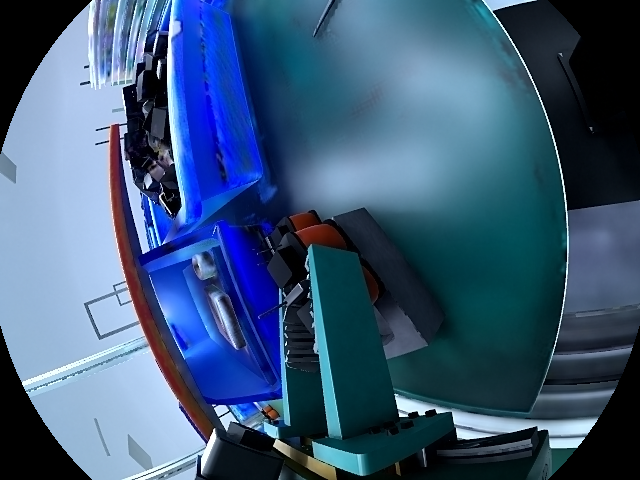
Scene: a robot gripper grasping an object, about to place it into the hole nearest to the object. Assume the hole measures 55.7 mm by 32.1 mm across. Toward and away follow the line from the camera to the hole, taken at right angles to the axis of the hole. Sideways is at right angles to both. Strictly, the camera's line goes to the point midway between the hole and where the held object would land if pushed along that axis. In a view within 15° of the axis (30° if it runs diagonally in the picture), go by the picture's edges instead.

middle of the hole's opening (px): (357, 313)
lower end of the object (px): (344, 265)
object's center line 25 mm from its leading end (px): (314, 283)
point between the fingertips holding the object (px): (314, 274)
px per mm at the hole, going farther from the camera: 1.0
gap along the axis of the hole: 5 mm
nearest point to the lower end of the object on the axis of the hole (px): (353, 316)
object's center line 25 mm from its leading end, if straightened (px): (313, 283)
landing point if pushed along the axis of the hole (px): (349, 262)
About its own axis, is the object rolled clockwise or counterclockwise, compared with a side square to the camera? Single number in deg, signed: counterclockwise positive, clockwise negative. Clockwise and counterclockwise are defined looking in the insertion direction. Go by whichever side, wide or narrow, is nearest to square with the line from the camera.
9
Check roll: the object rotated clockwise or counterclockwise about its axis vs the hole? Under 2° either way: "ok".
ok
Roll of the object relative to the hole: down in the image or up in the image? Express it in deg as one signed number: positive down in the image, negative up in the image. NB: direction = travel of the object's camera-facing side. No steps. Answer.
0
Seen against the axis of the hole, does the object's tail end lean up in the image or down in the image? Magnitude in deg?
1° down
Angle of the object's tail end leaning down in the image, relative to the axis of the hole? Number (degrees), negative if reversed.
1
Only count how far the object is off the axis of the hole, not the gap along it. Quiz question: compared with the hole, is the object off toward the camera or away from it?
Toward it
